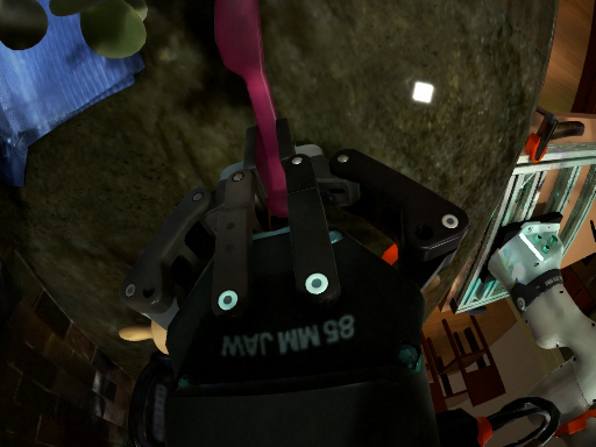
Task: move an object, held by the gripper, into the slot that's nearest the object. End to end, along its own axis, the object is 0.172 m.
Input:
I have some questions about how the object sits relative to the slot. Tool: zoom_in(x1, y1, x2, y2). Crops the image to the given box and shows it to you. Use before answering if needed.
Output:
zoom_in(230, 90, 370, 230)
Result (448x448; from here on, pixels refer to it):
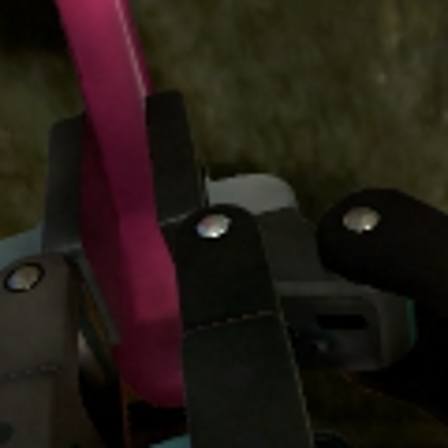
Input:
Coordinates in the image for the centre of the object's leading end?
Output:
[182, 405]
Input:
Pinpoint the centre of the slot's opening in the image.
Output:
[139, 416]
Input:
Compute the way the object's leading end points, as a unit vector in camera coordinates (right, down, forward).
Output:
[0.16, 0.74, 0.65]
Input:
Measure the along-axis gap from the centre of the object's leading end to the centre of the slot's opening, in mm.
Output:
3.6
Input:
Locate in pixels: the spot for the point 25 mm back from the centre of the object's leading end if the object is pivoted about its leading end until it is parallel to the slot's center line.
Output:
[160, 308]
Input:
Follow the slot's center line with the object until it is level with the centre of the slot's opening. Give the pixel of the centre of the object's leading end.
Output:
[185, 418]
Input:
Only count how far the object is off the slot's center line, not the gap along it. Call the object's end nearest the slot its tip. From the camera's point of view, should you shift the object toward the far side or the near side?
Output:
The far side
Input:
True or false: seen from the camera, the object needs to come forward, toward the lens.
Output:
False
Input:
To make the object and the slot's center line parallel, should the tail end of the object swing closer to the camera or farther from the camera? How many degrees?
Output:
1 deg farther
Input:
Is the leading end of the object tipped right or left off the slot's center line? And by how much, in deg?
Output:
1 deg right
